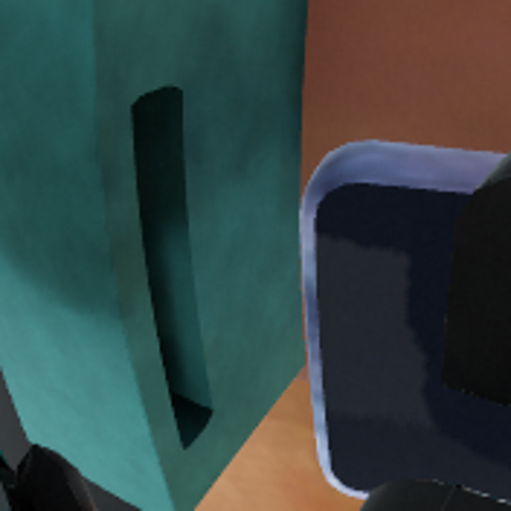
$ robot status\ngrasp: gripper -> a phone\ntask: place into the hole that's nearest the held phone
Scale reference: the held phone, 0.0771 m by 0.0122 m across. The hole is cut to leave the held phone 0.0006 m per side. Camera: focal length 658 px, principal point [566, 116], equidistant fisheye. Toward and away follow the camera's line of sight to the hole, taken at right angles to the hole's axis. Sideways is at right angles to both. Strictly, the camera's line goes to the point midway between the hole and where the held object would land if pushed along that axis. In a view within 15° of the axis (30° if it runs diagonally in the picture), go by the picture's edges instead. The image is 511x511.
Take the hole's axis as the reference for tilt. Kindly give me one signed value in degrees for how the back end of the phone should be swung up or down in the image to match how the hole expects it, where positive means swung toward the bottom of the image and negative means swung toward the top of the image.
+11°
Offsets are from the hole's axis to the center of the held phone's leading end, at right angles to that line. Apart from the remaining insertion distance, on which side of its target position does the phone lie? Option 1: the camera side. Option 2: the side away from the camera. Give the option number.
2
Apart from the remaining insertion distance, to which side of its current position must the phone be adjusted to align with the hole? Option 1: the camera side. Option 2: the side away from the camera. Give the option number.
1
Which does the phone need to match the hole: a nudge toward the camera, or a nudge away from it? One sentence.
It needs a nudge toward the camera.
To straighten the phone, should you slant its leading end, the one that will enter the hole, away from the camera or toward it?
away
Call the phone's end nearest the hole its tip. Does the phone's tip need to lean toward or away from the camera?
It needs to lean away from the camera.
